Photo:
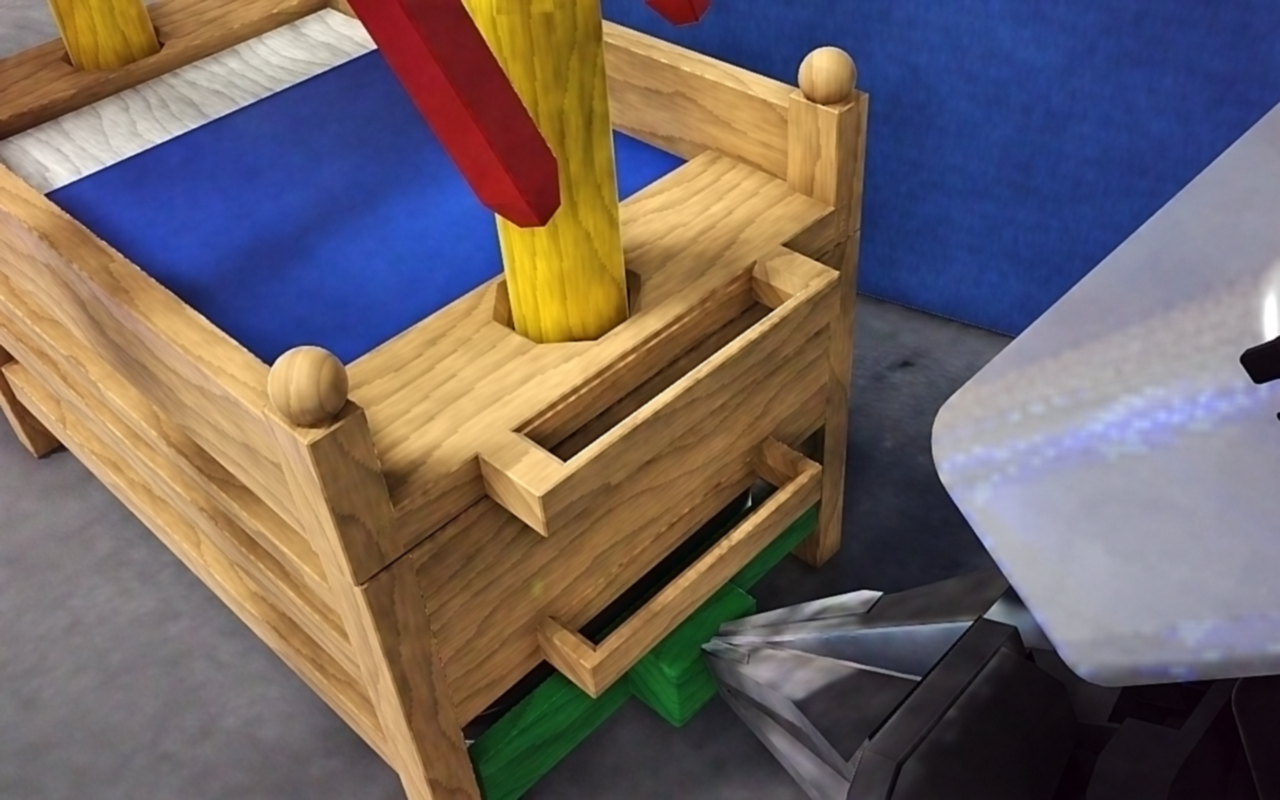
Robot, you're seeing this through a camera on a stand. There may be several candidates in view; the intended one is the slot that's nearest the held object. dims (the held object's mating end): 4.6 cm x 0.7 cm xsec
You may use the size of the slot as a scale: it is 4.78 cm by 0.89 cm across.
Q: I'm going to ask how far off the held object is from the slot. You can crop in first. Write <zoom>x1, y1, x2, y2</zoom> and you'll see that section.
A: <zoom>380, 0, 1090, 710</zoom>
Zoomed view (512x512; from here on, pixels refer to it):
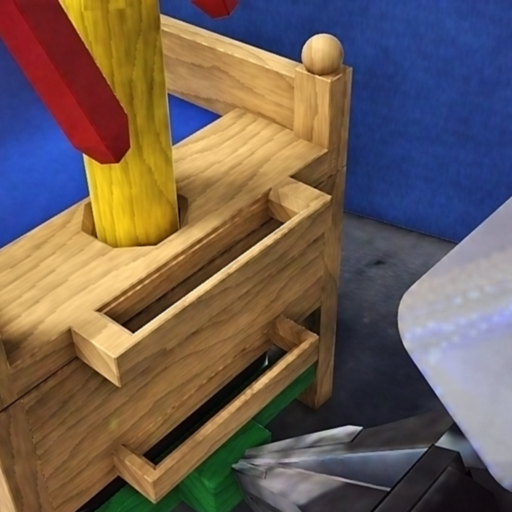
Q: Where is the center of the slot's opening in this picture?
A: (207, 254)
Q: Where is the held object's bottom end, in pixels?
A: (175, 79)
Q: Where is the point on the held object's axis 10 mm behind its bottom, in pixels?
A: (146, 27)
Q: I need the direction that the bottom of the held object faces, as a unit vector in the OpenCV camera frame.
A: [0.44, 0.68, 0.59]
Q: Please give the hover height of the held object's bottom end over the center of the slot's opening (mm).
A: 38 mm
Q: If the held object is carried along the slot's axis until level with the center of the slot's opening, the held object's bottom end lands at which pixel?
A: (190, 259)
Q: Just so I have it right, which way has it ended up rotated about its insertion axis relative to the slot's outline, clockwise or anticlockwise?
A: Anticlockwise
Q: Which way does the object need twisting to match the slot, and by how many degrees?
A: Clockwise, 14°
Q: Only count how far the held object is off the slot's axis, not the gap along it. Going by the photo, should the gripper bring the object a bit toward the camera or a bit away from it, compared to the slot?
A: A bit away from the camera, 1 mm.
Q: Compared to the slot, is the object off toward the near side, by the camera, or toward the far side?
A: Toward the near side, 1 mm.
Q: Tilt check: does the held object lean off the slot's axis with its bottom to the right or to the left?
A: right
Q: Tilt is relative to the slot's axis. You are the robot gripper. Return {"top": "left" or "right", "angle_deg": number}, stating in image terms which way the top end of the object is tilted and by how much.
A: {"top": "left", "angle_deg": 22}
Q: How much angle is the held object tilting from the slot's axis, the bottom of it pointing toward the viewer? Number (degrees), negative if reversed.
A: +1
